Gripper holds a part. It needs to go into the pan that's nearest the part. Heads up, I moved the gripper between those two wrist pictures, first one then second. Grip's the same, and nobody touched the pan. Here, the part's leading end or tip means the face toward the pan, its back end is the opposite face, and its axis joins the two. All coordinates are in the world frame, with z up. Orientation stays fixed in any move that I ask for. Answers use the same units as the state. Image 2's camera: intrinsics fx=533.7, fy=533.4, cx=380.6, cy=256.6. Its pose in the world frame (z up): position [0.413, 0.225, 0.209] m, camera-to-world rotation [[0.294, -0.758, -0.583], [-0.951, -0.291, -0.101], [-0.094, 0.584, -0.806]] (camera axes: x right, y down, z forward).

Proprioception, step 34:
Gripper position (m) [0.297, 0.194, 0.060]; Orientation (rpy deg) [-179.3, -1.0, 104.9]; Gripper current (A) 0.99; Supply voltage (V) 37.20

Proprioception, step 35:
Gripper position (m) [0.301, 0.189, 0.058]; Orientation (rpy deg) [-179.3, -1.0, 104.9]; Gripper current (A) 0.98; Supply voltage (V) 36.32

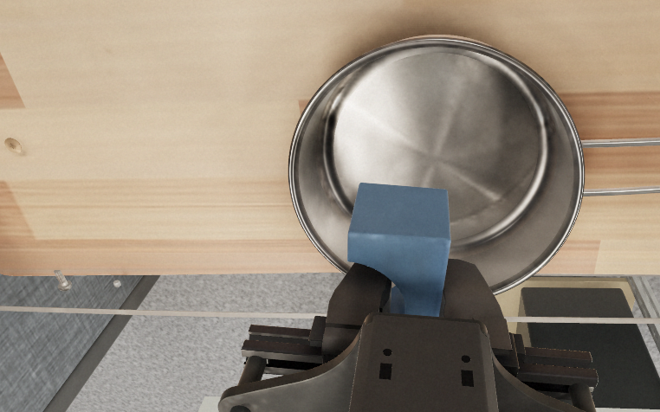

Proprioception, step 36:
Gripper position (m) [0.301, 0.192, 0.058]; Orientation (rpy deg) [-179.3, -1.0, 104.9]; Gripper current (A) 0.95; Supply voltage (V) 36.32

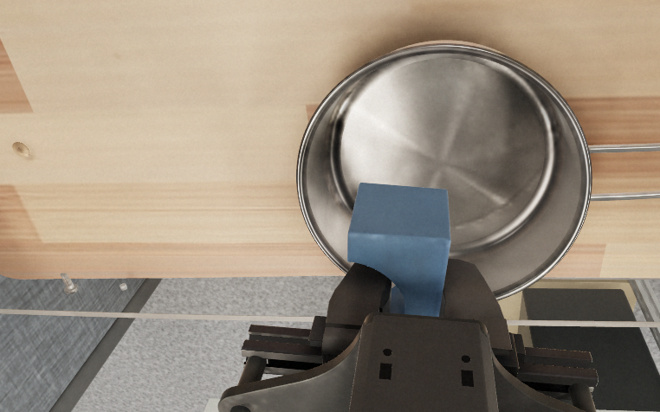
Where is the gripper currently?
[0.301, 0.192, 0.058]
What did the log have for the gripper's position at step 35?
[0.301, 0.189, 0.058]
